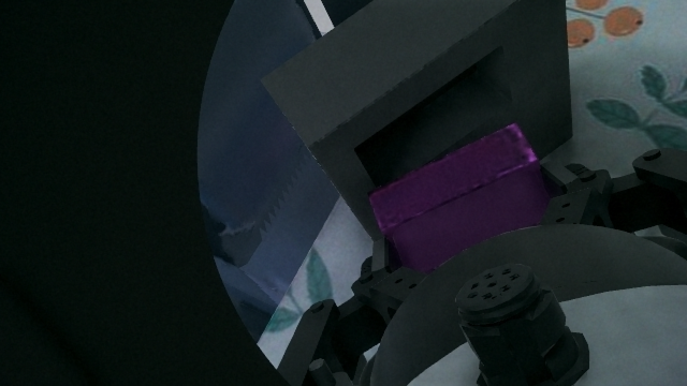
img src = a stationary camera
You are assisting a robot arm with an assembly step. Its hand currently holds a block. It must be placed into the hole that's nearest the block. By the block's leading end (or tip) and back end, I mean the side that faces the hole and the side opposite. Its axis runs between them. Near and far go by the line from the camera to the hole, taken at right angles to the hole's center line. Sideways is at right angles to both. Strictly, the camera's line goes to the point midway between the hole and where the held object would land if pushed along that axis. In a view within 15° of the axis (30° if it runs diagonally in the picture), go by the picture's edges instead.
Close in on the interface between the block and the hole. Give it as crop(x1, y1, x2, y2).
crop(250, 0, 590, 340)
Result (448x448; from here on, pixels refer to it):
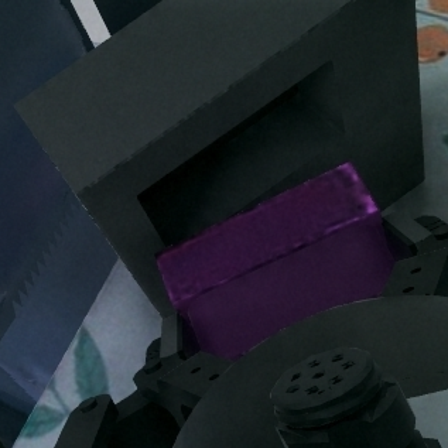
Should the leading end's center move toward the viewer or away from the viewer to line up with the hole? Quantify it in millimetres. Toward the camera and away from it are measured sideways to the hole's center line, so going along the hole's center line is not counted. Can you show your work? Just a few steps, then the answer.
Leading end at (262,234), hole at (247,163)
Gap along the axis ≈ 11.1 mm
Pushed straight in, it lands at (243,211)
Its miss has a component of 33.1 px away from the viewer
Scale that way ≈ 1.81 px/mm
Offset = 33.1 / 1.81 = 18.3 mm
=> Toward, 18.3 mm
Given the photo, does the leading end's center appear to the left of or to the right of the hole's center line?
Left
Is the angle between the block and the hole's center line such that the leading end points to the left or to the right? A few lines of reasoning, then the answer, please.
Leading end at (262,234)
30 mm back along its center line: (299,313)
If it were straight, that would be at (322,301)
The difference has a component of 24.6 px to the left
At about 3.48 px/mm, that's 24.6 / 3.48 = 7.1 mm
Its back end leans asin(7.1 / 30) = 14° that way, so its leading end points to the right
=> Right
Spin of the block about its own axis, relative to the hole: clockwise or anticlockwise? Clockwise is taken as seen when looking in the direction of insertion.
Anticlockwise
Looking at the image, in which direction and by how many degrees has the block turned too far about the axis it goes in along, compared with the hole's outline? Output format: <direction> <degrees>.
counterclockwise 3
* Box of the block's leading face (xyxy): [152, 160, 366, 298]
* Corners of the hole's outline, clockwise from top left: (135,196), (331,58), (345,134), (171,257)
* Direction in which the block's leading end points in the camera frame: [-0.25, -0.78, 0.58]
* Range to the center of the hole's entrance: 24.8 cm
